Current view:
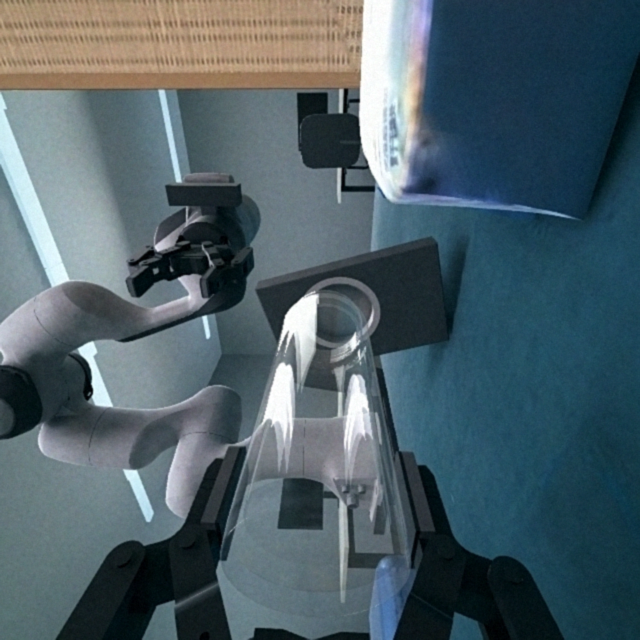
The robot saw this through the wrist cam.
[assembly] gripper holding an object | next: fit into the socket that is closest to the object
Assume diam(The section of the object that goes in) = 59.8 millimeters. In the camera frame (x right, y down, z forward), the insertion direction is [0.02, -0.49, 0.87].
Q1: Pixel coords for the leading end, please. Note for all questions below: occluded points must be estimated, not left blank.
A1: (325, 322)
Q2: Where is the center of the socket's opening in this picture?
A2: (339, 314)
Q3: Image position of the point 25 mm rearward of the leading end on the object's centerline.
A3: (324, 336)
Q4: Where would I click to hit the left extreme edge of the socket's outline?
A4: (305, 315)
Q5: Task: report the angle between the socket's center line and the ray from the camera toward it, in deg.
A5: 28.8
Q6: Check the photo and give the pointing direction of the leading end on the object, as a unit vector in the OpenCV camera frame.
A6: [0.03, -0.44, 0.90]
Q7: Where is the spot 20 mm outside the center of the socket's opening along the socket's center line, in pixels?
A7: (340, 326)
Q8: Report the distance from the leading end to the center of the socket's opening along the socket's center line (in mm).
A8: 21.4
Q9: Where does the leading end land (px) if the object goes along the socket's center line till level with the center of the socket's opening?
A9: (325, 310)
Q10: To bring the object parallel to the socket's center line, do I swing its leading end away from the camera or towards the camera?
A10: towards
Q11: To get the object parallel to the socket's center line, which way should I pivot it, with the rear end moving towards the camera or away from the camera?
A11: away
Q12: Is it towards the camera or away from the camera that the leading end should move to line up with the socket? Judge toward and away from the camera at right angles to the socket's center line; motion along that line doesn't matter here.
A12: away
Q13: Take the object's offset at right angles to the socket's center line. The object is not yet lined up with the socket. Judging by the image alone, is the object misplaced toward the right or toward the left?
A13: Toward the left
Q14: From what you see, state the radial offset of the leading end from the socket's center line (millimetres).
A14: 13.0
